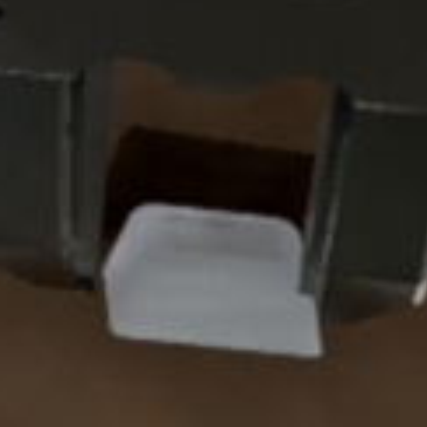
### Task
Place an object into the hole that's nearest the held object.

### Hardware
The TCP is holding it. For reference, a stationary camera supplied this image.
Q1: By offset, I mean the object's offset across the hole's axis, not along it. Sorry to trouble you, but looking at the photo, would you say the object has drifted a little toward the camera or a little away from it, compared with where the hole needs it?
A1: away
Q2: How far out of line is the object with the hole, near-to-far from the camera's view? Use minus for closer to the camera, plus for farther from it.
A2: +0.6 mm
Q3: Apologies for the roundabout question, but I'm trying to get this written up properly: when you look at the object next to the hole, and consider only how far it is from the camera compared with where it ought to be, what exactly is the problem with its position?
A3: It's too far from the camera
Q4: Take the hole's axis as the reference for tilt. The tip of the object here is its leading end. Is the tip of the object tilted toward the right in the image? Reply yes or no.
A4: no
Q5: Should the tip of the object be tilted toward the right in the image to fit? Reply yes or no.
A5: yes
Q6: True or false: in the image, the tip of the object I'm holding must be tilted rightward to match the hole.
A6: True
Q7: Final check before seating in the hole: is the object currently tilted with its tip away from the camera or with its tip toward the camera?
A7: It is tilted with its tip 4° away from the camera.
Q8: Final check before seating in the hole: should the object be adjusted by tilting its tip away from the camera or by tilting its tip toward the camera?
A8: It should be adjusted by tilting its tip 4° toward the camera.
